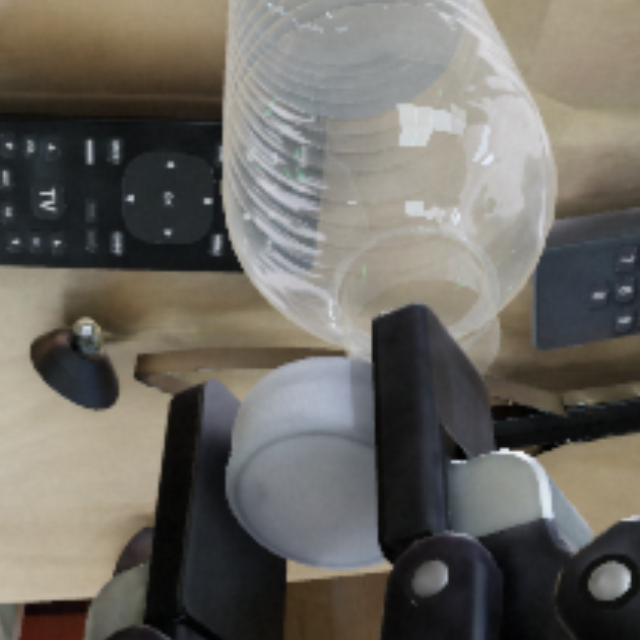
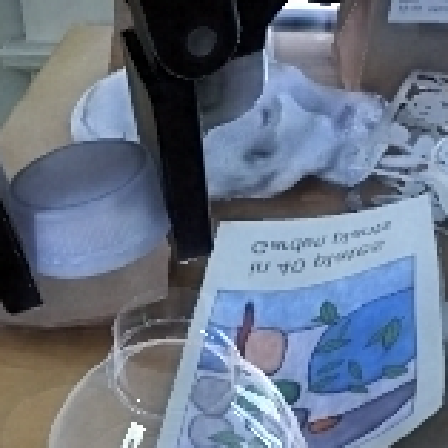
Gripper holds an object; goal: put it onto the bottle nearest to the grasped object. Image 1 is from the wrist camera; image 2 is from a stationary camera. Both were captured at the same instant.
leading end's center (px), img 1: [339, 440]
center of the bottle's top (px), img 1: [415, 304]
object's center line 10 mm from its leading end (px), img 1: [329, 490]
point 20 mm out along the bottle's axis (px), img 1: [433, 386]
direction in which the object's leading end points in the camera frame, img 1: [0.10, -0.54, 0.84]
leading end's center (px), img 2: [96, 231]
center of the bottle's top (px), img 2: [174, 362]
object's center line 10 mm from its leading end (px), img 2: [81, 182]
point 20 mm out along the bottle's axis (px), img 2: [173, 288]
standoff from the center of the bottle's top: 30.4 mm
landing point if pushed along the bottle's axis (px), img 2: [107, 348]
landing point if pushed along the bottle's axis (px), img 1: [324, 307]

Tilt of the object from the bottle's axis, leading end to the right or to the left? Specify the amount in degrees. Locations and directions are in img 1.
11° right

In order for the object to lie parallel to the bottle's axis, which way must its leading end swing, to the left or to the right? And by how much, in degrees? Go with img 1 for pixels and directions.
11° left

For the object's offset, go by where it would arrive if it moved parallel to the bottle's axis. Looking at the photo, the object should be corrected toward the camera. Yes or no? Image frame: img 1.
No

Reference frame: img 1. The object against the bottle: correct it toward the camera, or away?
away
